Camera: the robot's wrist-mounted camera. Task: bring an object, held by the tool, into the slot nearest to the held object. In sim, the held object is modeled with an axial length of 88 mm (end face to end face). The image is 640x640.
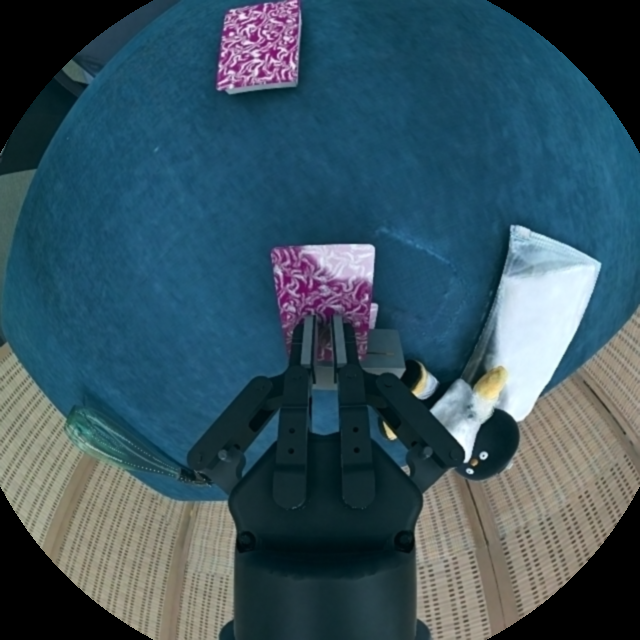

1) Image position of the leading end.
(326, 360)
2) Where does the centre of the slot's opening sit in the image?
(350, 352)
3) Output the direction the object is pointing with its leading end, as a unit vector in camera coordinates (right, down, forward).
[0.04, 0.80, 0.60]
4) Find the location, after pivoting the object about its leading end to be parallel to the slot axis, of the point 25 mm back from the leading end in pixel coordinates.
(329, 340)
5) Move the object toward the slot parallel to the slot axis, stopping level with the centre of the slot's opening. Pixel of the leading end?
(326, 363)
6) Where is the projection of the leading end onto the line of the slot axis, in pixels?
(351, 349)
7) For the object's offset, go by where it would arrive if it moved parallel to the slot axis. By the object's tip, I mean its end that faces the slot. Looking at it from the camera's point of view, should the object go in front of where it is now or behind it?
behind
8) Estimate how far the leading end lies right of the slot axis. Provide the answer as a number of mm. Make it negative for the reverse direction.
-16.7
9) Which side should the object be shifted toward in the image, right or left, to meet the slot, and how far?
Right, 16.7 mm
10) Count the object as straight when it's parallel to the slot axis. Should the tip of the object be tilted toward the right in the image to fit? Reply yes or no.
no
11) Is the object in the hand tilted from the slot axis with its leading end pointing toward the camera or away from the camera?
Toward
